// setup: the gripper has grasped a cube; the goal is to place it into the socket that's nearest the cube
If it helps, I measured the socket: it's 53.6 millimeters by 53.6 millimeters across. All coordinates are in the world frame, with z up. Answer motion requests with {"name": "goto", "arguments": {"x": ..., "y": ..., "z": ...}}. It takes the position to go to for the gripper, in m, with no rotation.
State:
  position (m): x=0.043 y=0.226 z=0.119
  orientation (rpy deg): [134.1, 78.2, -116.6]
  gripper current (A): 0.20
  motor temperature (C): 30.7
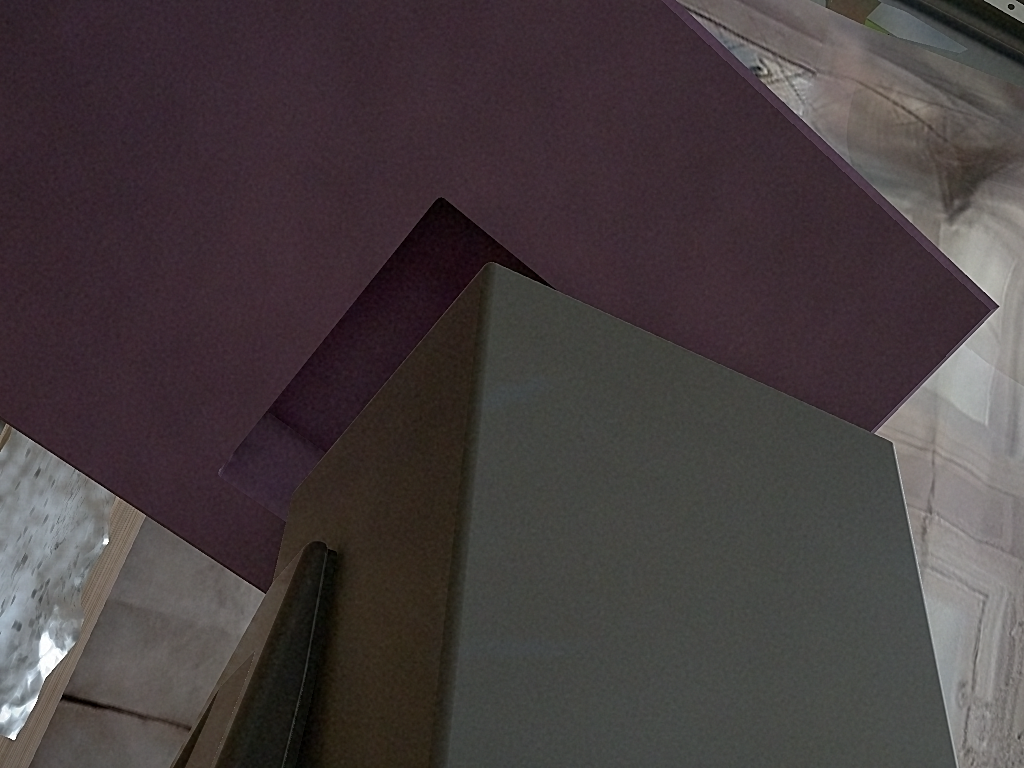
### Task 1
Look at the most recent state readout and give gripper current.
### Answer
0.20 A
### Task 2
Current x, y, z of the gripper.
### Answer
x=0.043 y=0.226 z=0.119
